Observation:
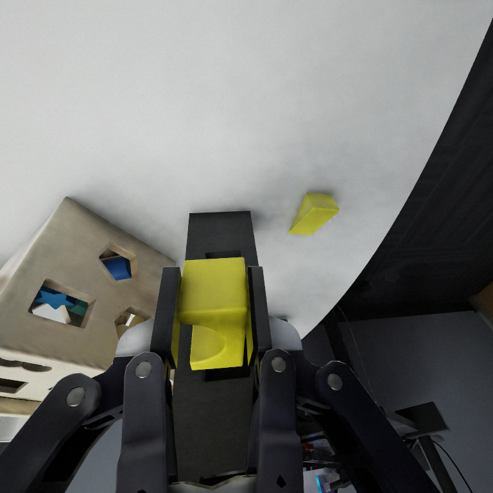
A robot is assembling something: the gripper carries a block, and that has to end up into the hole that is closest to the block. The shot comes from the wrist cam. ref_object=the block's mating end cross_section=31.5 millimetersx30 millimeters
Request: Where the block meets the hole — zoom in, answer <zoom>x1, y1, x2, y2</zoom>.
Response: <zoom>140, 250, 310, 420</zoom>
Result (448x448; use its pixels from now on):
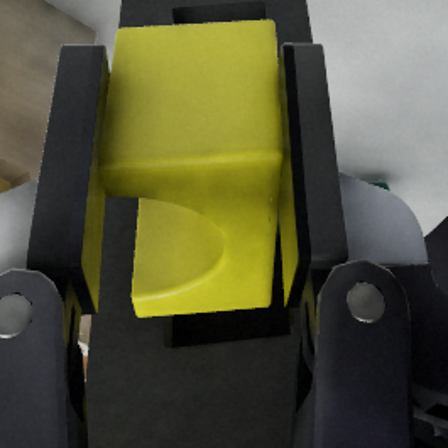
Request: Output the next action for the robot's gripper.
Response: Shift the block 4.8 mm right. Then guide it straight in.
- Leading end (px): [205, 245]
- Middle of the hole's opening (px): [228, 272]
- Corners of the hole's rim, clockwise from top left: [166, 215], [284, 206], [297, 336], [163, 348]
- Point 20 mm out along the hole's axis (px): [225, 238]
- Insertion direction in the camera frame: [-0.02, 0.69, 0.72]
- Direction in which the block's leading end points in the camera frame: [-0.03, 0.71, 0.70]
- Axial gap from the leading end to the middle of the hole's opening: 19.0 mm
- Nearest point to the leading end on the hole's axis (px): [225, 239]
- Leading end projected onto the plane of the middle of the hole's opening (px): [209, 277]
